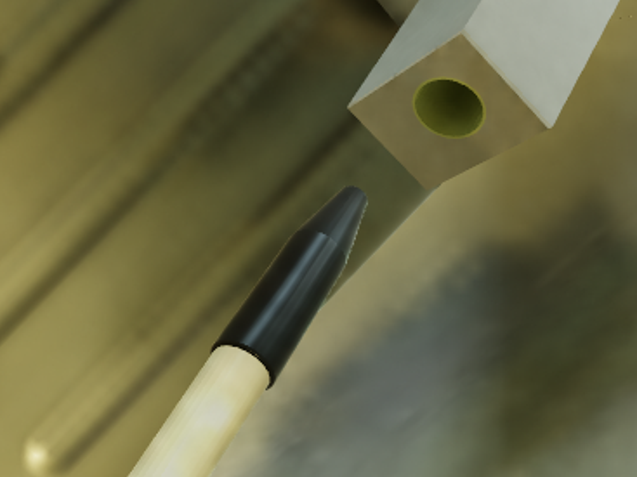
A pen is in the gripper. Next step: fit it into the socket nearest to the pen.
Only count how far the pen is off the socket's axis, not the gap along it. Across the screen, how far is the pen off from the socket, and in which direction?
5 mm to the left

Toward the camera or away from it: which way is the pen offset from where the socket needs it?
Away
